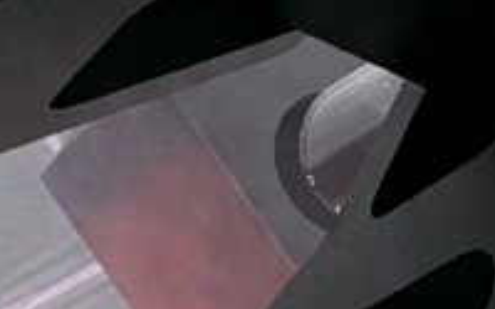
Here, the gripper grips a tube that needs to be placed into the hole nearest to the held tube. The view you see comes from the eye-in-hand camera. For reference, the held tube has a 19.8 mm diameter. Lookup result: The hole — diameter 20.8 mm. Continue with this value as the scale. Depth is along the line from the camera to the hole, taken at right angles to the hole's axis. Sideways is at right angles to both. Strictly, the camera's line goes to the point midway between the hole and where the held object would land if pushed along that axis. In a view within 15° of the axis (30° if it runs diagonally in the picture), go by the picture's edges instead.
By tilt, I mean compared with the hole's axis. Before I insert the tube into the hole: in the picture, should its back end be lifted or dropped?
Lifted

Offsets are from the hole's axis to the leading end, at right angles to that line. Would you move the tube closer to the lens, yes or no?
Yes

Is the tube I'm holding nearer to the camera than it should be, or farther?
It's farther than it should be.

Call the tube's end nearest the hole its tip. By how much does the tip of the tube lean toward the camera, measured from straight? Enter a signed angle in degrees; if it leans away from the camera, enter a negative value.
-12°
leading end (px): (369, 150)
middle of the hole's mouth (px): (344, 163)
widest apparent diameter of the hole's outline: 157 px
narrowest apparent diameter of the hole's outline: 126 px
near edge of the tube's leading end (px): (313, 191)
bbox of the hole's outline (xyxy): [273, 91, 411, 237]
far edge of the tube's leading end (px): (422, 111)
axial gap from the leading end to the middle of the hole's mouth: 4 mm
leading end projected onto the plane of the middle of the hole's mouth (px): (354, 162)
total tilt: 13 deg
